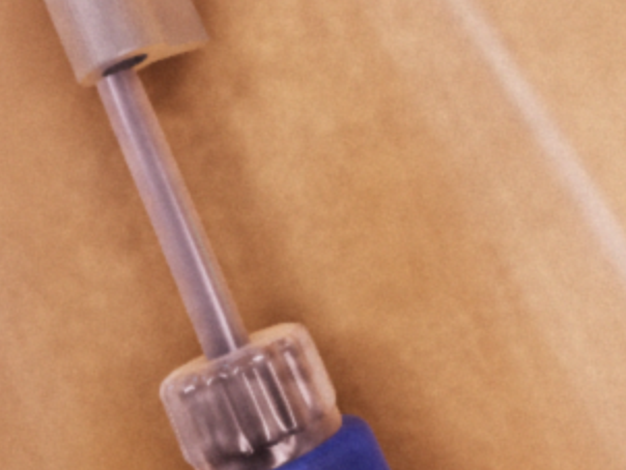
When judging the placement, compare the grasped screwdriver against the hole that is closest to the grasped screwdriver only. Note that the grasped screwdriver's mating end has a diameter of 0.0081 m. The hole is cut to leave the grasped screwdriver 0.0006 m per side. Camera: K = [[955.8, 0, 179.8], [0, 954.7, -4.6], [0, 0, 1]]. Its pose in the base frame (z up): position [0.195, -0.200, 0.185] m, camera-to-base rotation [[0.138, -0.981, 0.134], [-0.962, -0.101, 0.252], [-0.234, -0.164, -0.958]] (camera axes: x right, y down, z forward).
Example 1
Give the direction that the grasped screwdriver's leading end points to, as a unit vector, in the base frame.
[0.85, 0.53, 0.00]
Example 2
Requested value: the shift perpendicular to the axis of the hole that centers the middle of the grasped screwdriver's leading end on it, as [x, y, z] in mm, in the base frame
[1.3, -2.1, -0.2]
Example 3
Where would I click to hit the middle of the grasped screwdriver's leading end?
(115, 77)
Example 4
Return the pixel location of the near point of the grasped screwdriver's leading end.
(113, 73)
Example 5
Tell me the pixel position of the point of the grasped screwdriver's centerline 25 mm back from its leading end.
(169, 205)
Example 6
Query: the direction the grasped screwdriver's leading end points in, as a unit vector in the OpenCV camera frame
[-0.40, -0.88, 0.25]
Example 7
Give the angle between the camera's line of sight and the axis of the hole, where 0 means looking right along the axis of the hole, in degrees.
78.0
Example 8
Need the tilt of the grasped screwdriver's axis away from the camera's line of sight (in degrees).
78.4
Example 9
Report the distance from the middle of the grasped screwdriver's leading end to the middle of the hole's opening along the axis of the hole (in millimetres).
1.3
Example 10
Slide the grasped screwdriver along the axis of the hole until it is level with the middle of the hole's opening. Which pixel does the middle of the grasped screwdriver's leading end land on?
(112, 71)
